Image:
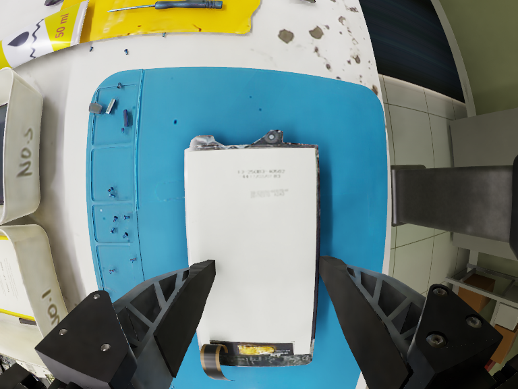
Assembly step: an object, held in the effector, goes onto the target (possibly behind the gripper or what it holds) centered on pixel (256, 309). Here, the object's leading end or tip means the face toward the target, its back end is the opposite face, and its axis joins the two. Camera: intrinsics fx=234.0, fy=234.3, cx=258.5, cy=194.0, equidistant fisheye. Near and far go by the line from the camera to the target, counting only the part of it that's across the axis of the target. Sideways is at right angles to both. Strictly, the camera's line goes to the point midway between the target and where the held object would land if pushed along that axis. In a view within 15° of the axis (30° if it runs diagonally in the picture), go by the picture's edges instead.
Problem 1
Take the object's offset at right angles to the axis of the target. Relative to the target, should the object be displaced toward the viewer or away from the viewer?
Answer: Away from the viewer
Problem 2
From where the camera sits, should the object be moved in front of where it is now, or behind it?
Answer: behind
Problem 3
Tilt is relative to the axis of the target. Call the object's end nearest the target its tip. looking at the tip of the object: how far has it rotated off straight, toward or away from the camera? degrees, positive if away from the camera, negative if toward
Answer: +7°
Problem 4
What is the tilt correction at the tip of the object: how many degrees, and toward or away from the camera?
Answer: 7° toward the camera
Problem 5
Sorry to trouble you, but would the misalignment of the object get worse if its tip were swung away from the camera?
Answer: Yes
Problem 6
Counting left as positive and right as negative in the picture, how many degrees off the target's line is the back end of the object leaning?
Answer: 13°
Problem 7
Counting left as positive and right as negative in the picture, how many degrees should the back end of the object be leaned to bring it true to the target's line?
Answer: -13°
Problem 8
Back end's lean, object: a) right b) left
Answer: b
